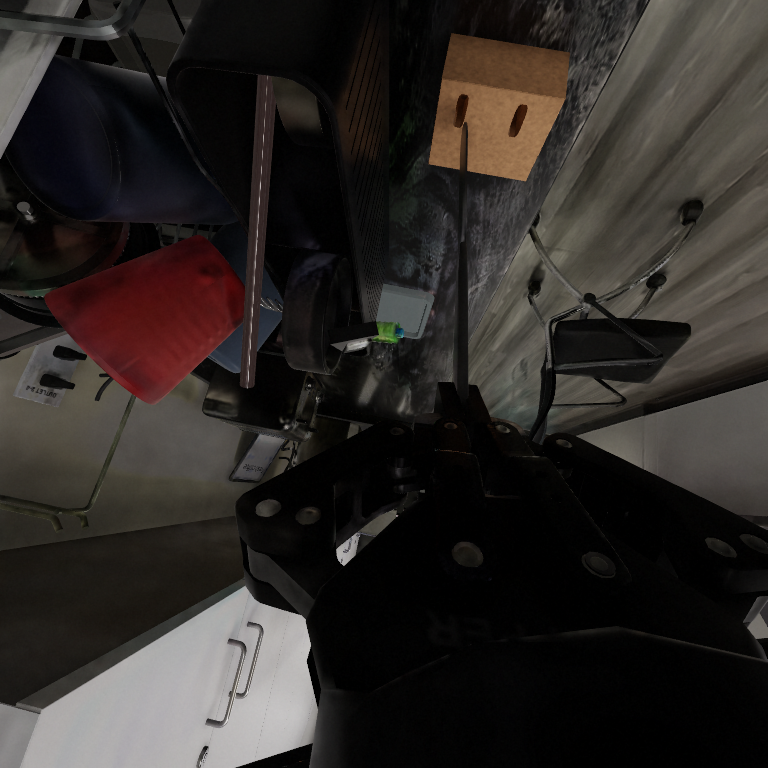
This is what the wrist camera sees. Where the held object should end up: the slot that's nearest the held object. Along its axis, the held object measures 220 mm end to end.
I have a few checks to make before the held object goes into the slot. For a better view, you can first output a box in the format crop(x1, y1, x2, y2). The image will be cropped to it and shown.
crop(380, 90, 520, 230)
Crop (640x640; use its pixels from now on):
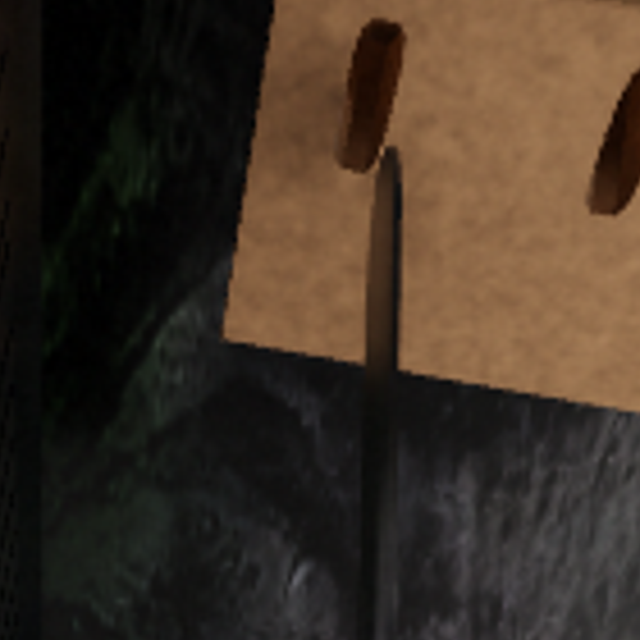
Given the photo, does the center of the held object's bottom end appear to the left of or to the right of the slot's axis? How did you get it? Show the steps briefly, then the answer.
Leading end at (384, 170), slot at (368, 99)
Gap along the axis ≈ 11.0 mm
Pushed straight in, it lands at (395, 110)
Its miss has a component of 28.4 px to the right
Scale that way ≈ 7.18 px/mm
Offset = 28.4 / 7.18 = 4.0 mm
Answer: Right
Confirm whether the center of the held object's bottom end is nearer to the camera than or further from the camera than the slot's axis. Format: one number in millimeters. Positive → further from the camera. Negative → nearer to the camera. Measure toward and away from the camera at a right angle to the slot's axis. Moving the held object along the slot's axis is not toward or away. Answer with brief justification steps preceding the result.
Leading end at (384, 170), slot at (368, 99)
Gap along the axis ≈ 11.0 mm
Pushed straight in, it lands at (395, 110)
Its miss has a component of 7.9 px further from the camera
Scale that way ≈ 6.97 px/mm
Offset = 7.9 / 6.97 = 1.1 mm
Answer: 1.1
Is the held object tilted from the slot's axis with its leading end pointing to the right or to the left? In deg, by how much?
Left, 6°
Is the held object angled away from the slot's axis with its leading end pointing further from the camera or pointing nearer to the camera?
Further
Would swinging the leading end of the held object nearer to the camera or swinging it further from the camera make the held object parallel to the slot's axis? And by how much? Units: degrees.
Nearer, 10°
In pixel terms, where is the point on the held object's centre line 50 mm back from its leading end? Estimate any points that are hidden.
(381, 412)
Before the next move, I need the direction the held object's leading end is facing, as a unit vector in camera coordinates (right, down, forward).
[0.10, -0.90, 0.43]
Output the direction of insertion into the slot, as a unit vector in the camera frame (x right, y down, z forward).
[0.20, -0.94, 0.27]
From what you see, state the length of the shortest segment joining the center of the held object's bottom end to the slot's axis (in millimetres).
4.1 mm
